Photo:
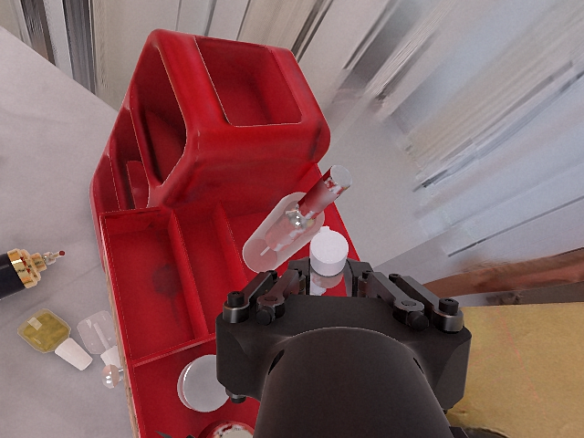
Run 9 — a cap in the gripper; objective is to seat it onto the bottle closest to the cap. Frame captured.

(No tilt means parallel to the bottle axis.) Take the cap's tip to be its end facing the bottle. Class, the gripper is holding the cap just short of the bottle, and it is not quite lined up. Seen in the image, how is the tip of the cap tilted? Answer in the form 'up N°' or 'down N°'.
down 16°

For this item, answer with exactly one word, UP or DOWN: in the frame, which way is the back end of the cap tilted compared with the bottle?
UP

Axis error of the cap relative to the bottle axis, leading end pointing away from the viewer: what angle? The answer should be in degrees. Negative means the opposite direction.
23

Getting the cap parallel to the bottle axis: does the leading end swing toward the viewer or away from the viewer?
Toward

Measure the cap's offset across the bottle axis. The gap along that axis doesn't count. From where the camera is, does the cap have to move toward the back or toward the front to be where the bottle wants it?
front

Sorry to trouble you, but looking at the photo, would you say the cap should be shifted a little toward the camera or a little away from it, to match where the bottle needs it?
toward

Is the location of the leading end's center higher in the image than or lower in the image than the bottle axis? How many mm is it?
Higher, 2.6 mm

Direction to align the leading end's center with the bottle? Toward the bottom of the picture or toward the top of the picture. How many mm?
Down, 2.6 mm

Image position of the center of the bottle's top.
[315, 282]

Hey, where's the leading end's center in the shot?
[325, 272]

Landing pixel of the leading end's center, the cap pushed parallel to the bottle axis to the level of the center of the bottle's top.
[319, 276]

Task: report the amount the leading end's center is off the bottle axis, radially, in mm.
6.5 mm
